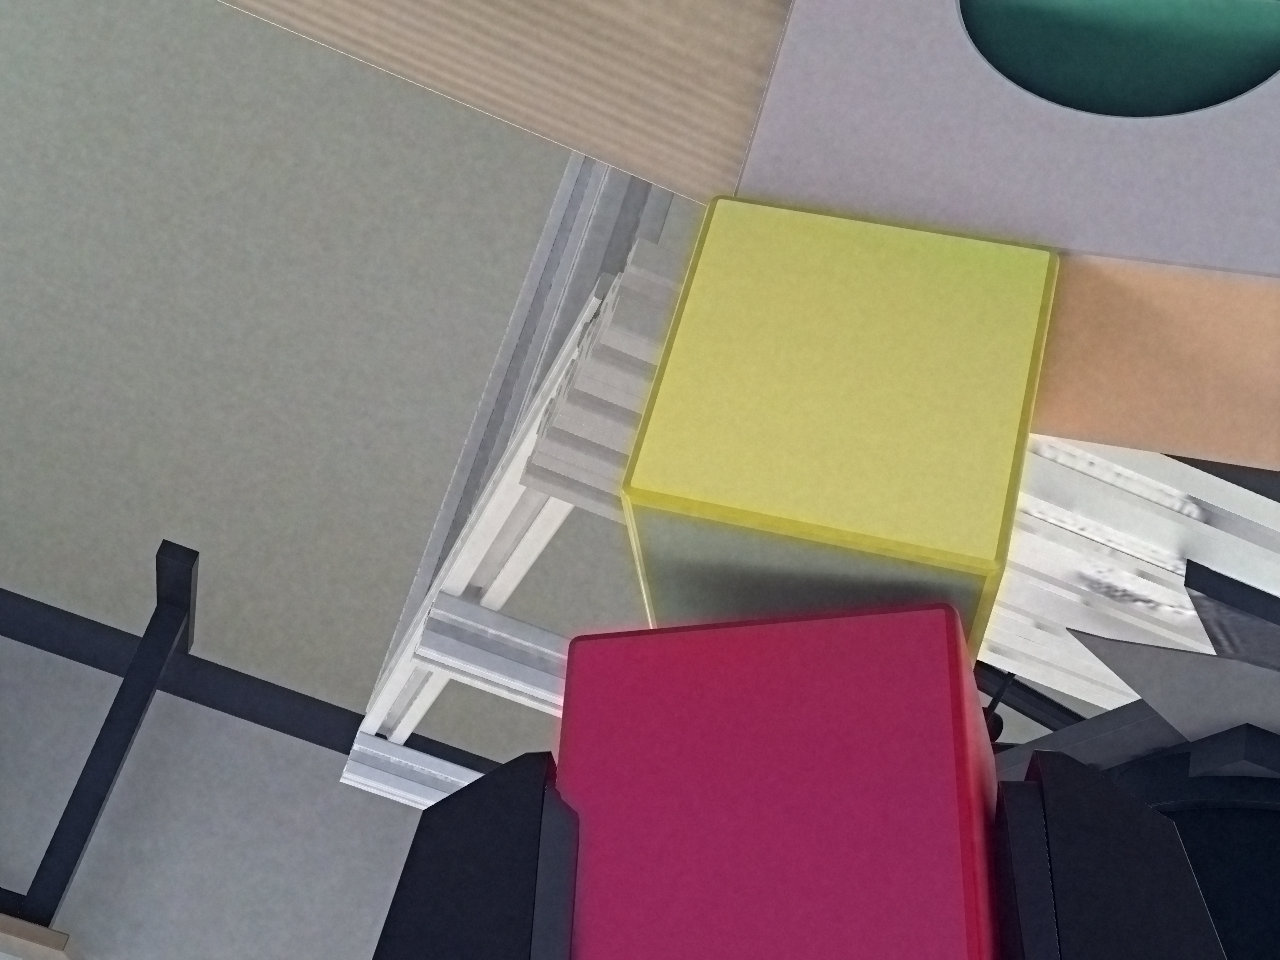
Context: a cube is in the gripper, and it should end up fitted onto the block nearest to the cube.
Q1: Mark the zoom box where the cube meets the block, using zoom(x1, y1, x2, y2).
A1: zoom(470, 280, 1150, 960)
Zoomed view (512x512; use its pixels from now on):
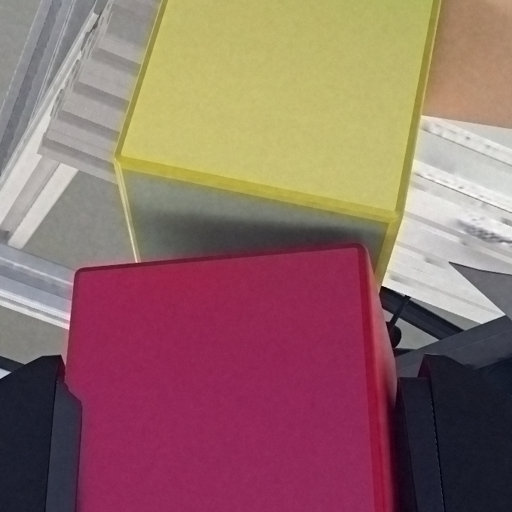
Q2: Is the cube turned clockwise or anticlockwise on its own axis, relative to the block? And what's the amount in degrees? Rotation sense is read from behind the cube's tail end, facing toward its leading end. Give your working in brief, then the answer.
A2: Across its leading end, its midline runs from (112, 321) to (382, 301)
Matched to the block, that would run from (106, 309) to (382, 314)
So it's rolled about 13° anticlockwise
Answer: 13° anticlockwise
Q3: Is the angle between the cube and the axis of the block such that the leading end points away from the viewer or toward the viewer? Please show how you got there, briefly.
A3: If it were straight, the cube would be seen about 71° from end-on
It's seen about 65° from end-on
Its tail end leans 71 - 65 = 6° toward the viewer, so its leading end points away from the viewer
Answer: Away
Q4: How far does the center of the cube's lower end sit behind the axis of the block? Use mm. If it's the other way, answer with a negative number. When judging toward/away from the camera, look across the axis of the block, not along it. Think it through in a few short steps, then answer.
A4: Leading end at (242, 311), block at (250, 249)
Gap along the axis ≈ 5.5 mm
Pushed straight on, it lands at (253, 267)
Its miss has a component of 16.3 px away from the viewer
Scale that way ≈ 3.36 px/mm
Offset = 16.3 / 3.36 = 4.9 mm
Answer: 4.9
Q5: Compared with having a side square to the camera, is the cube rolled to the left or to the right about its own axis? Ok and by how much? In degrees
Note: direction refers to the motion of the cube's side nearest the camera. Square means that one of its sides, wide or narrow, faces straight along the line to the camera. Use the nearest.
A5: 12° left
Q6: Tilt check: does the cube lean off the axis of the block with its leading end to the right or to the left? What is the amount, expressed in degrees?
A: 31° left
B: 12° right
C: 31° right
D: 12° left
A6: D
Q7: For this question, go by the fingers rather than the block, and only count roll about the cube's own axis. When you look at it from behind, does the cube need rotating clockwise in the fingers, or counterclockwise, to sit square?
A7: clockwise
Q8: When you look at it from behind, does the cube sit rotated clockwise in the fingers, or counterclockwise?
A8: counterclockwise
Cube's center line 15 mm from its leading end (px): (242, 443)
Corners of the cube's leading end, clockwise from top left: (71, 264), (366, 238), (395, 353), (146, 369)
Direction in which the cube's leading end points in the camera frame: [0.06, -0.83, 0.55]
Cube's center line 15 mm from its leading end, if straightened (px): (211, 443)
